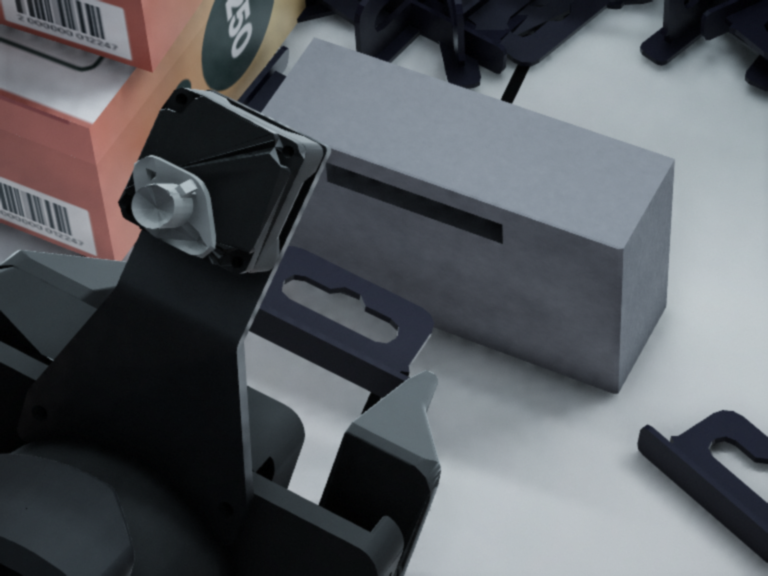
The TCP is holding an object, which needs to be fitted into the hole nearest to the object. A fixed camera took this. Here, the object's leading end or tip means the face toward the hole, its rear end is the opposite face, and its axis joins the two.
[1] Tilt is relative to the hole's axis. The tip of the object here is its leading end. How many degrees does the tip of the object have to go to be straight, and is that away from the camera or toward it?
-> 6°, toward the camera

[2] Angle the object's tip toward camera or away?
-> toward

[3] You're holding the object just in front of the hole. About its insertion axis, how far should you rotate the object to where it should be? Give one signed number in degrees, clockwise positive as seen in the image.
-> -10°

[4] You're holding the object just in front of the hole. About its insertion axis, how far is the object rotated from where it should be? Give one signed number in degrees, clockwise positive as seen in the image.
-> +10°

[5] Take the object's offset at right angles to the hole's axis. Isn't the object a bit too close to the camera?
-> Yes

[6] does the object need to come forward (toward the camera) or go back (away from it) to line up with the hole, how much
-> back, 3.0 mm
